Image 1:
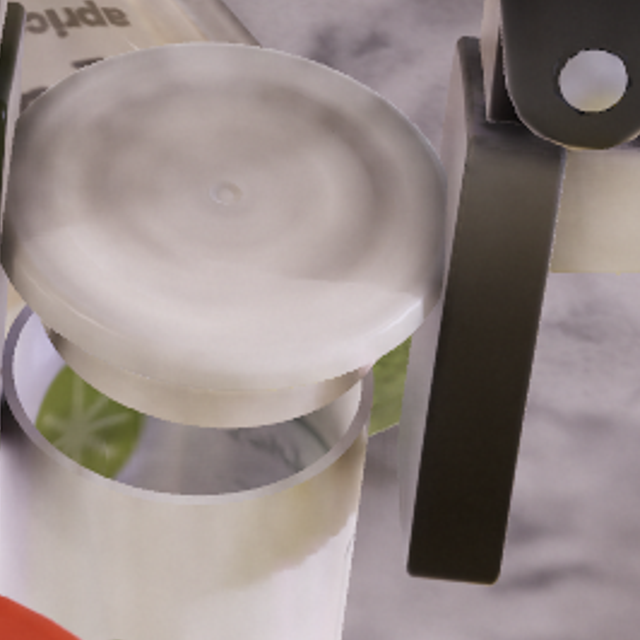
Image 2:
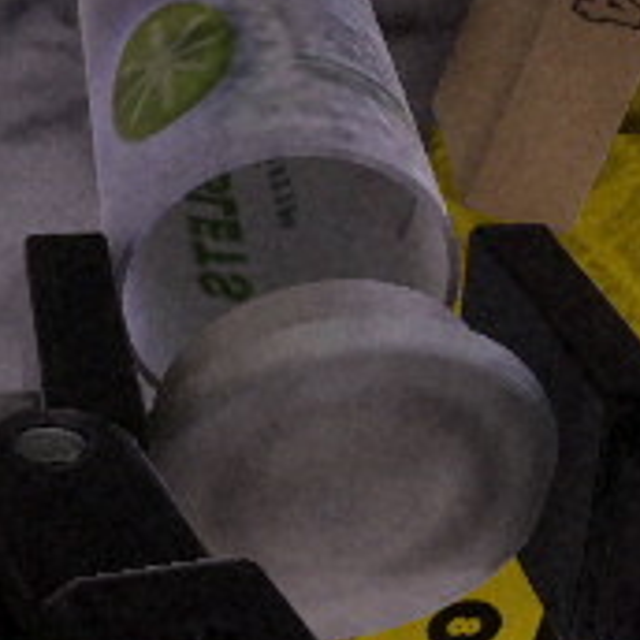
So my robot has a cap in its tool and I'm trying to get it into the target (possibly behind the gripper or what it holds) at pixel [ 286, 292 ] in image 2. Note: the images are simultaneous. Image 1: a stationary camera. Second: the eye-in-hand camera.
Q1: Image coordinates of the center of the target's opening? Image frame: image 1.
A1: x=187, y=371
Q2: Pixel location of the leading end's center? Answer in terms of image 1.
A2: x=212, y=294
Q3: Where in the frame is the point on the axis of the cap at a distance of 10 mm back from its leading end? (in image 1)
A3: x=224, y=201
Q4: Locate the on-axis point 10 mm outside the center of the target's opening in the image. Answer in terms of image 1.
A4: x=194, y=276
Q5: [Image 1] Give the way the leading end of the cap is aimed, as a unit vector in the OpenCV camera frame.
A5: [-0.05, 0.71, 0.70]
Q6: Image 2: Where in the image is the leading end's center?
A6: x=319, y=406
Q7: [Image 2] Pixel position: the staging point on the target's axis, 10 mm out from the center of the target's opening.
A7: x=303, y=370
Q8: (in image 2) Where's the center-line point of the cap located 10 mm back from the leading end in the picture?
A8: x=340, y=499
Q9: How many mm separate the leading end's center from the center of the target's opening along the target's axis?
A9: 11.0 mm
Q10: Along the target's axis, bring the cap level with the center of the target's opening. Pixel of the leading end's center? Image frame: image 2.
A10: x=300, y=320
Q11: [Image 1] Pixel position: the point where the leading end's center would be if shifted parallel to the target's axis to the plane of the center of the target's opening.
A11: x=204, y=398
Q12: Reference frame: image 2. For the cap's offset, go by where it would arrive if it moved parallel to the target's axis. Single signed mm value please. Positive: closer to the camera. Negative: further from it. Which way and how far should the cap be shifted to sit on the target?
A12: 3.3
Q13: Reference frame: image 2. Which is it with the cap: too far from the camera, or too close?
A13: Too far from the camera, 3.3 mm.
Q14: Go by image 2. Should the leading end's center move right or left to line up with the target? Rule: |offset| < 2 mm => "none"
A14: none
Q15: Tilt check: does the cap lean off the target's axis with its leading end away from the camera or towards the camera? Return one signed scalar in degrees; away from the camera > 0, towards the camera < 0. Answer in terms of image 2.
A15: -3.9
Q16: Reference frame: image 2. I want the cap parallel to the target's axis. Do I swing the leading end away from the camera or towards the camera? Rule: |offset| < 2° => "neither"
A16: Away
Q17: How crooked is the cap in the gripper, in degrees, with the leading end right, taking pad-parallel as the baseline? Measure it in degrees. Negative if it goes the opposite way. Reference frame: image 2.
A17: -0.1
